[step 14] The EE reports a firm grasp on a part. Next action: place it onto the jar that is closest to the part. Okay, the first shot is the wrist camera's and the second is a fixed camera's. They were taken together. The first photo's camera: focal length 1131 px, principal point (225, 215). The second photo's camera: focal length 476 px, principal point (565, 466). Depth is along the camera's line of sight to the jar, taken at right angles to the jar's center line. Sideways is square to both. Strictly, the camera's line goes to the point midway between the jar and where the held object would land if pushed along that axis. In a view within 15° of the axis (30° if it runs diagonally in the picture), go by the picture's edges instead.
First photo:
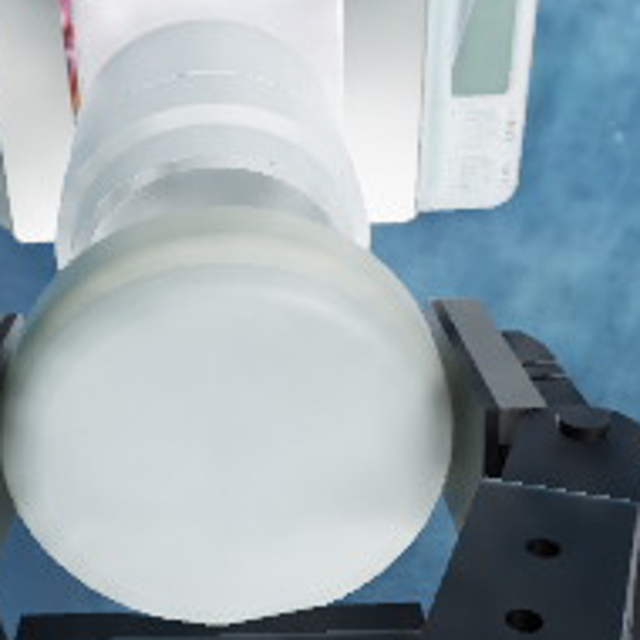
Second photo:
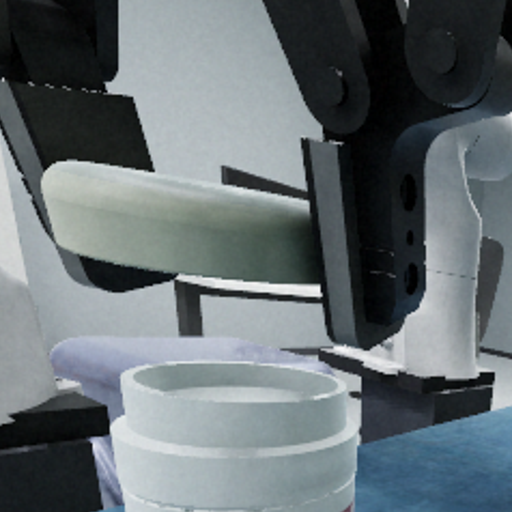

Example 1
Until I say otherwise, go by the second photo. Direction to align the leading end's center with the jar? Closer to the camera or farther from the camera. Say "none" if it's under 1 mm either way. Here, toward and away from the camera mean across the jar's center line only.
none

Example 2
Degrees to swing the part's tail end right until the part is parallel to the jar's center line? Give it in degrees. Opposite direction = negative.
+3

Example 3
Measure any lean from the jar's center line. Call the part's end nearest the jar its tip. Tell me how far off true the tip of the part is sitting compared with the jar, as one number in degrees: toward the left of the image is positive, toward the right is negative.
-3°

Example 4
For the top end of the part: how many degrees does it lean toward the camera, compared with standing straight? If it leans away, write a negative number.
+6°

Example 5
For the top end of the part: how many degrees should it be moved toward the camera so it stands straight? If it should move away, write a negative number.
-6°
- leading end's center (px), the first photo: (225, 399)
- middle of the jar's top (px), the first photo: (215, 286)
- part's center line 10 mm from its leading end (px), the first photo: (225, 445)
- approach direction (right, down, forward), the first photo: [-0.04, -0.51, 0.86]
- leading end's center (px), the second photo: (236, 261)
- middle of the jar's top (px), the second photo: (245, 379)
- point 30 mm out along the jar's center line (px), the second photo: (237, 242)
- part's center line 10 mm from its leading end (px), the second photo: (230, 210)
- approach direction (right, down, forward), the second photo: [-0.16, 0.93, 0.32]
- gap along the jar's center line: 26 mm
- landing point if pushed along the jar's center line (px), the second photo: (243, 378)
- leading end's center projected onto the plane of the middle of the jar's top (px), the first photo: (217, 284)
